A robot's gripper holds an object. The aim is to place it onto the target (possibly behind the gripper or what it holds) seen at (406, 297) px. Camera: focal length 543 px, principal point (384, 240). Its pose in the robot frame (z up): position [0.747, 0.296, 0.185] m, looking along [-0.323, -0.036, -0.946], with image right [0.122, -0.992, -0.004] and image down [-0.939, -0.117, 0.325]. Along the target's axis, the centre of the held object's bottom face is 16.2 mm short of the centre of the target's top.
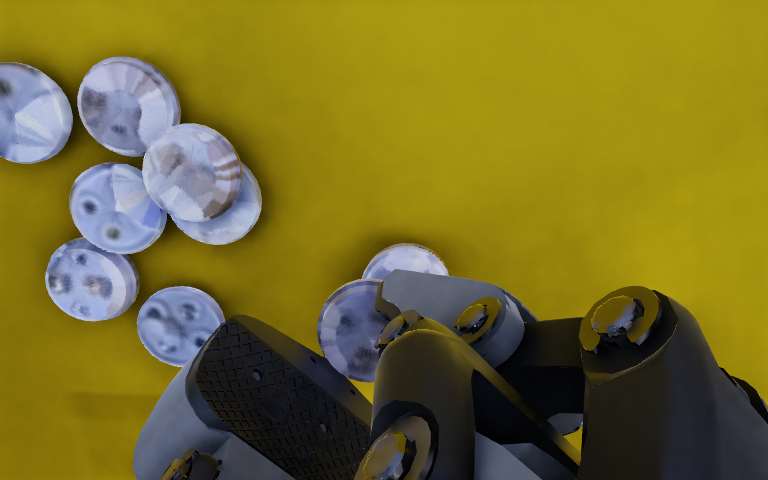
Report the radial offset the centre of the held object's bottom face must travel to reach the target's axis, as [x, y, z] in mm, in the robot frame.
[2.1, -9.3, 0.0]

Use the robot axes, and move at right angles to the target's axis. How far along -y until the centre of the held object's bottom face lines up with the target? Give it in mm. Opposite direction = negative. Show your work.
Move right ≈ 9.5 mm, along [0.14, -0.99, 0.00]
Move farther from the camera ≈ -0.8 mm, along [-0.99, -0.14, 0.00]
y: 9.5 × -0.99 + -0.8 × -0.14 = -9.3 mm
Final answer: 9.3

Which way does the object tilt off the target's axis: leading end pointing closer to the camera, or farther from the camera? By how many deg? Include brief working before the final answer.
If it were straight, the object would be seen about 28° from end-on
It's seen about 21° from end-on
Its back end leans 28 - 21 = 7° closer to the camera, so its leading end points farther from the camera
Final answer: 7 deg farther

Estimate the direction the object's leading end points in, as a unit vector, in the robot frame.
[-0.12, -0.09, -0.99]

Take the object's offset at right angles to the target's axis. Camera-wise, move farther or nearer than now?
Nearer

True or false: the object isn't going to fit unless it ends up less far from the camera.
True

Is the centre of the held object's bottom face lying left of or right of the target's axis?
Left

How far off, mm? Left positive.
9.5 mm

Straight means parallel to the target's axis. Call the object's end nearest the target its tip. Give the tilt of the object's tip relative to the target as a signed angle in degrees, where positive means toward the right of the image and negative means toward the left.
+4°

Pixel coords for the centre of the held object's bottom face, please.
(370, 328)

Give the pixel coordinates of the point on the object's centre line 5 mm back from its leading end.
(368, 335)

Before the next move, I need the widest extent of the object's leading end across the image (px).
104

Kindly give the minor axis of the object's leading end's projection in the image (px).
98

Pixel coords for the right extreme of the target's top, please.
(448, 296)

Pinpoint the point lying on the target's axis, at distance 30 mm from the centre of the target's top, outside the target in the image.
(411, 353)

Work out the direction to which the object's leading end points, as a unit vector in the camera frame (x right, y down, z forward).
[0.07, -0.19, 0.98]

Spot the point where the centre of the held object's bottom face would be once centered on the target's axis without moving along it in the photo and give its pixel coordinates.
(408, 324)

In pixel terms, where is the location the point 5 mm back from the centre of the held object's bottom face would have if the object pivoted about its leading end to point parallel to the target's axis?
(370, 338)

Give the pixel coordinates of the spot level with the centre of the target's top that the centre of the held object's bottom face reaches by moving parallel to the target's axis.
(372, 300)
